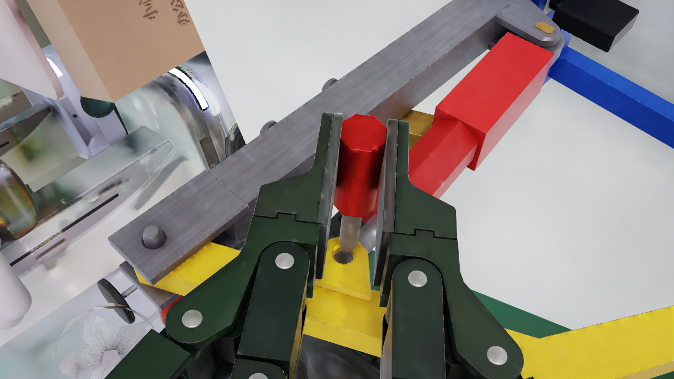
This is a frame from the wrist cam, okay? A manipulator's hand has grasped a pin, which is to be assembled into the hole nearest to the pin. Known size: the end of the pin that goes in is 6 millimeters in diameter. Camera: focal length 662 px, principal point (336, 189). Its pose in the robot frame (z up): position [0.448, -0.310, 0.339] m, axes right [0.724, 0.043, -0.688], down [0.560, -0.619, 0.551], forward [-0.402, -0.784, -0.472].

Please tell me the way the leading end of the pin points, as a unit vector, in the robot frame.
[-0.04, -1.00, -0.03]
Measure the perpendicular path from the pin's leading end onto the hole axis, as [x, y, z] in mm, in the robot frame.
[0.4, 0.1, 2.1]
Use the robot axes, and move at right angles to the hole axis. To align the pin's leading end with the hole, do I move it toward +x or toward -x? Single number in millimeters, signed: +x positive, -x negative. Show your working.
Move to the right ≈ -1.0 mm, along [0.80, -0.01, -0.60]
Move away from the viewer ≈ -1.9 mm, along [-0.60, -0.02, -0.80]
x: -1.0 × 0.8 + -1.9 × -0.6 = 0.3 mm
=> 0.3
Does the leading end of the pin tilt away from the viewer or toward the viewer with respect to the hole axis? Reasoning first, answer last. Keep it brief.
If it were straight, the pin would be seen about 35° from end-on
It's seen about 31° from end-on
Its back end leans 35 - 31 = 4° toward the viewer, so its leading end points away from the viewer
=> Away
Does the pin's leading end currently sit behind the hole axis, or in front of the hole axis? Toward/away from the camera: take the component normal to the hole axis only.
Behind
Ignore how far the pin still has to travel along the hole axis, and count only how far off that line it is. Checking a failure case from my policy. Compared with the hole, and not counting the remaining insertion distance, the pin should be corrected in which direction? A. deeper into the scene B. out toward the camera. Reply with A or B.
B
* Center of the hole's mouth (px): (343, 254)
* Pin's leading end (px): (347, 245)
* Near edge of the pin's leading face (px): (347, 253)
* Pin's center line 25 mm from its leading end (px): (353, 201)
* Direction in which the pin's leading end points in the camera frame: [-0.05, 0.58, 0.81]
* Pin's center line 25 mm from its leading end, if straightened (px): (354, 197)
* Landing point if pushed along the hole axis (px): (347, 249)
